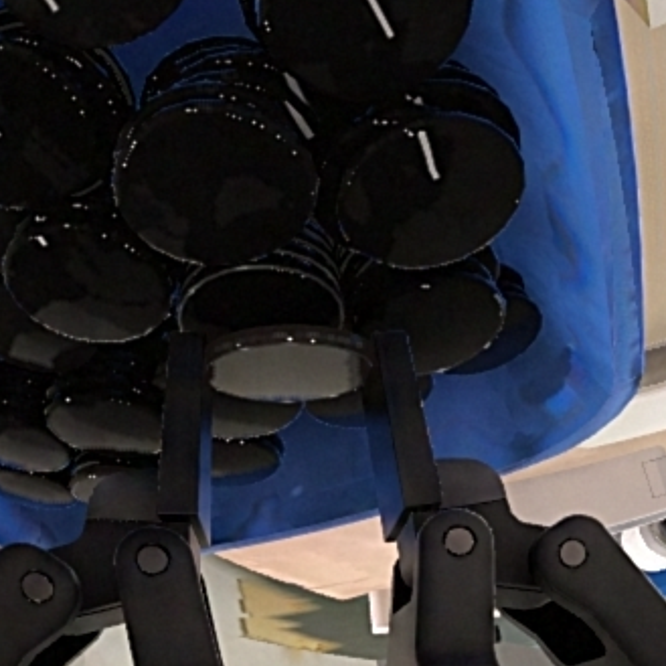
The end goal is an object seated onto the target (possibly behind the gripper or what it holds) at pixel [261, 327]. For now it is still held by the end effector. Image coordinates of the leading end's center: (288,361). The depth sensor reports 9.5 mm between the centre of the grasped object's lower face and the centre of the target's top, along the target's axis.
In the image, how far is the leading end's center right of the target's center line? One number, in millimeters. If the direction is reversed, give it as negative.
5.3
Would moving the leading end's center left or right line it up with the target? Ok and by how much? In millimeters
5.3 mm left
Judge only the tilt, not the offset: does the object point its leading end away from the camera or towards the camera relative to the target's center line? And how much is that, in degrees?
13 degrees towards
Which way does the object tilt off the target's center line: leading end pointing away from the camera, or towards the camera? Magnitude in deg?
13 degrees towards
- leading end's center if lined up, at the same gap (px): (262,363)
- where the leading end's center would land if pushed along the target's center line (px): (286,325)
